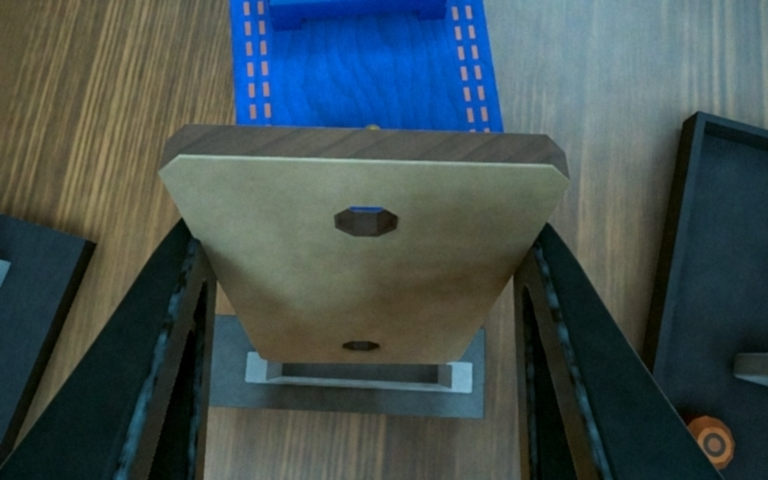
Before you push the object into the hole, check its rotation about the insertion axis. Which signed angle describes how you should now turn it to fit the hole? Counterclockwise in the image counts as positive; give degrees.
-2°
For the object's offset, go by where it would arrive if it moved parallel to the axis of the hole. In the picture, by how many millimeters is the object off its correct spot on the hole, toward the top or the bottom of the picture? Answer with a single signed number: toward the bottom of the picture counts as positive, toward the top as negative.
-6 mm
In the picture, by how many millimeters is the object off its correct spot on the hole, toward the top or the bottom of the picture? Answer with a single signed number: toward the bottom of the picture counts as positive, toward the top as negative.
-6 mm
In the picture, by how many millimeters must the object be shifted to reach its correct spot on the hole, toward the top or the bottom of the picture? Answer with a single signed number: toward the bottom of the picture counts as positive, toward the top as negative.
+6 mm
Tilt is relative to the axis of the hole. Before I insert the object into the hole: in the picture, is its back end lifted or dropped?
Lifted
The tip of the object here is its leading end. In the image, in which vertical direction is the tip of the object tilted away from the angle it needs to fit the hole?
Down
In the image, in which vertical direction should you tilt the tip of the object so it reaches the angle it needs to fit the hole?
Up
